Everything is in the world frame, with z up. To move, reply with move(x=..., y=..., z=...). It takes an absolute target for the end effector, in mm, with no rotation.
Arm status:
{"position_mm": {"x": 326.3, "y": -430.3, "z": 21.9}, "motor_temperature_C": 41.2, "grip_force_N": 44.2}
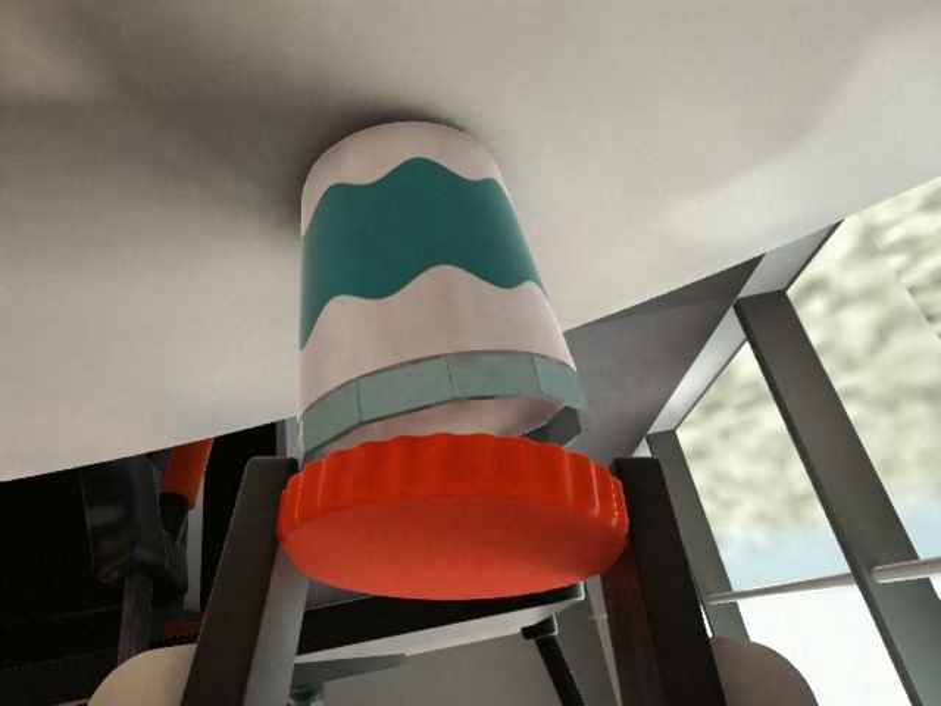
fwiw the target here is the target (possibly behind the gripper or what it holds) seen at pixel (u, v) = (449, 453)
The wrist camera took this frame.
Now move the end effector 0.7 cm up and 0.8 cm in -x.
move(x=318.3, y=-430.3, z=28.9)

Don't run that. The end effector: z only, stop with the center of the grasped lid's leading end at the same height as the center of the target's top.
move(x=326.3, y=-430.3, z=14.2)
